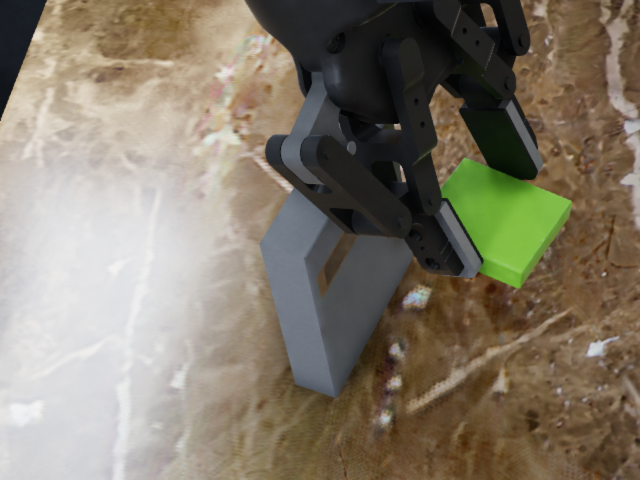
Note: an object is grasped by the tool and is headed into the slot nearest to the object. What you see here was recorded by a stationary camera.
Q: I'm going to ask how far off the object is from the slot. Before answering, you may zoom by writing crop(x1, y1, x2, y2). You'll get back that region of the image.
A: crop(270, 10, 640, 380)
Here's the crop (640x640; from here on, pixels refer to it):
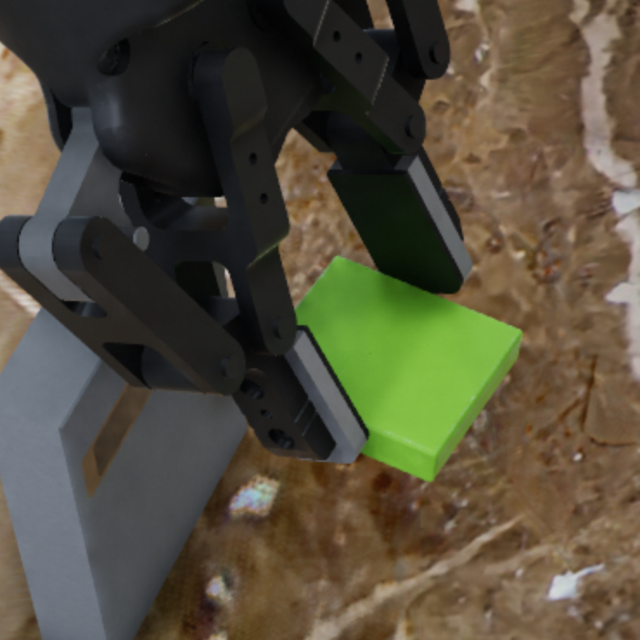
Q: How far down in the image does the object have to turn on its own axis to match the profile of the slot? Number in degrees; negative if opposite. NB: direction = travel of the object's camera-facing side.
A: 10
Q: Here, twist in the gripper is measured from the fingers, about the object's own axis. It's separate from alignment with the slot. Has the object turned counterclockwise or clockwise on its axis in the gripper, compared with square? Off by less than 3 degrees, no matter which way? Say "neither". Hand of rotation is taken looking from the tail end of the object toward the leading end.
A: clockwise
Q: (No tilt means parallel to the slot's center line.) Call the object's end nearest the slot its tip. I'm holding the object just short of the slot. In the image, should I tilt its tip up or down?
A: Down
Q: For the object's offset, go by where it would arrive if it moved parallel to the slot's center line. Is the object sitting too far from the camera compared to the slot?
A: Yes
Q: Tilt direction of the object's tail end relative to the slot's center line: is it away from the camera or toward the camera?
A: away
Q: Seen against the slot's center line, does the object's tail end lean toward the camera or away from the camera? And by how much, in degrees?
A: away, 3 degrees
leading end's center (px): (288, 326)
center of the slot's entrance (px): (143, 380)
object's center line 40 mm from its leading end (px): (444, 392)
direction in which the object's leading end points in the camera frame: [-0.87, -0.39, 0.32]
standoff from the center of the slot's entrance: 24.9 mm
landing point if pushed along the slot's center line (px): (191, 298)
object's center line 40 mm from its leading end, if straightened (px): (449, 372)
